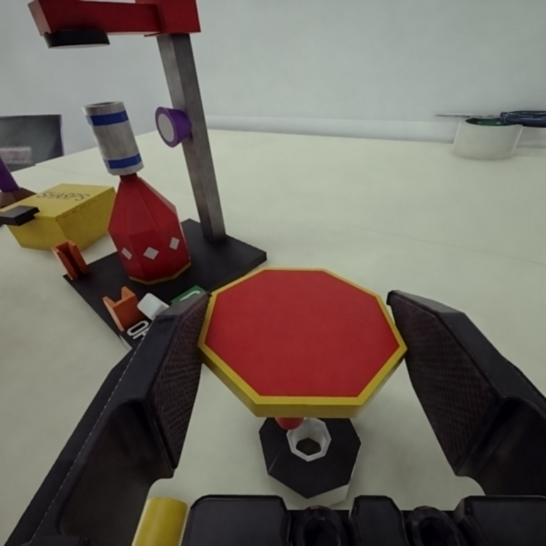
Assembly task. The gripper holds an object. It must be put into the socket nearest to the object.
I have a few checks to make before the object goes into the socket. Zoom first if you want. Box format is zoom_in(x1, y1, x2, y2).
zoom_in(200, 320, 360, 480)
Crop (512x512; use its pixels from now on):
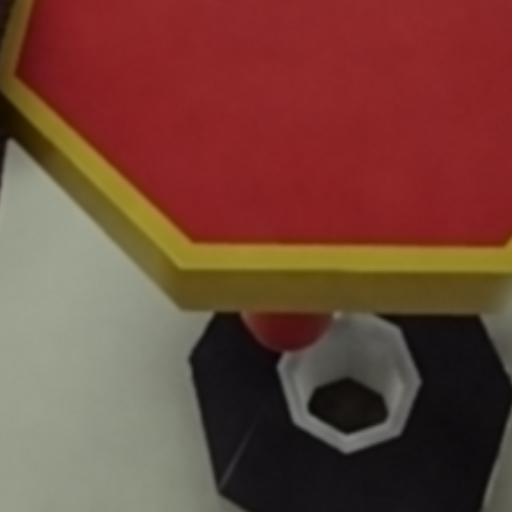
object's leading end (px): [286, 314]
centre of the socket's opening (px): [348, 373]
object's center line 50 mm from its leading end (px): [312, 54]
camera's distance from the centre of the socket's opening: 15.6 cm
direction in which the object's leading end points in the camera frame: [-0.03, 0.84, 0.55]
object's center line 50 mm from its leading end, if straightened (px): [271, 78]
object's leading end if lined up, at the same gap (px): [349, 326]
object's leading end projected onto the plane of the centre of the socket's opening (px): [289, 361]
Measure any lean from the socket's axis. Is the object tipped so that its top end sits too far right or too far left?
right
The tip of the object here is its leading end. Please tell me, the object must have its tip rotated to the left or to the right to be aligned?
To the right.
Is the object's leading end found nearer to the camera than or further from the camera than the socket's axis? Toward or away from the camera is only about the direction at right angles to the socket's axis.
further
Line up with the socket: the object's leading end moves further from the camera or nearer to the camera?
nearer
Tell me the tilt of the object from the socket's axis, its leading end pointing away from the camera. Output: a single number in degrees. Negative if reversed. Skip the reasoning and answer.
-4
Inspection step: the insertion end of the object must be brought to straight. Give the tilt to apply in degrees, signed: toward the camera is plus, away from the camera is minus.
-4°
